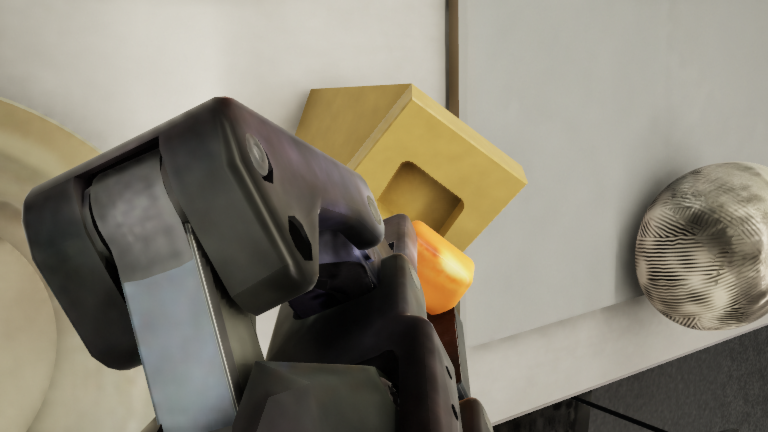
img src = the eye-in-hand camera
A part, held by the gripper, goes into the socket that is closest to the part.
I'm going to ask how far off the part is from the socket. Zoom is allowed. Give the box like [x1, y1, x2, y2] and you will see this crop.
[310, 150, 510, 350]
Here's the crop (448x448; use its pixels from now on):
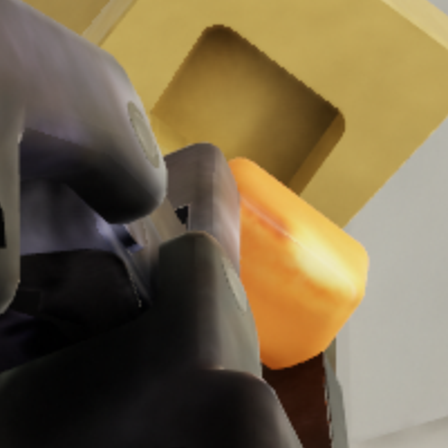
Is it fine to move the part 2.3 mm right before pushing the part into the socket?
No. That move goes the wrong way. Tilt the part's tail end 4.4° right, pivoting on its leading end. Move the part 2.3 mm left. Then push it straight in.
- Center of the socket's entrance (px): [246, 123]
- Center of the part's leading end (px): [271, 243]
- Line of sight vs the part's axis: 29.1°
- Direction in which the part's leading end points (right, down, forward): [0.11, -0.43, 0.90]
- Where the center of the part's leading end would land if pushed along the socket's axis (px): [263, 123]
